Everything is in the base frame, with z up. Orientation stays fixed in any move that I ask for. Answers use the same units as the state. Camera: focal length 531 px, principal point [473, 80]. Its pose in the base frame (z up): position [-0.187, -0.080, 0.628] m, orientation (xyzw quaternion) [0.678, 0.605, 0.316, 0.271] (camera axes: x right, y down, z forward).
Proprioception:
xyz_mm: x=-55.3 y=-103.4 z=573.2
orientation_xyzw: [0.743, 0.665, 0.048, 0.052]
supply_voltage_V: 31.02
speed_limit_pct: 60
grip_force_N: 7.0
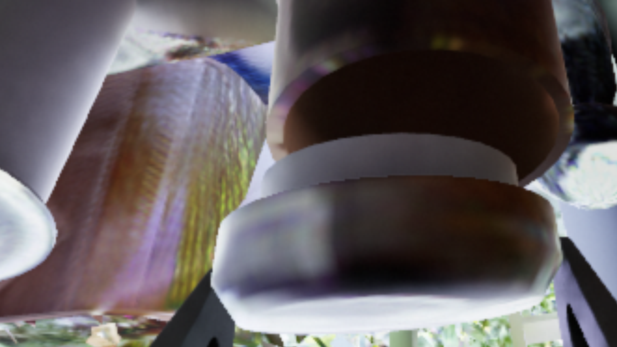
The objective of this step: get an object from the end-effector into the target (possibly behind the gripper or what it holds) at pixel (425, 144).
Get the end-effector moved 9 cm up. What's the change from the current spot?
x=0.0 y=0.0 z=90.0
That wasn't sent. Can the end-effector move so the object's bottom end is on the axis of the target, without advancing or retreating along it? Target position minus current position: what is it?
x=-7.1 y=9.7 z=0.0
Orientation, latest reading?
[0.743, 0.665, 0.048, 0.052]
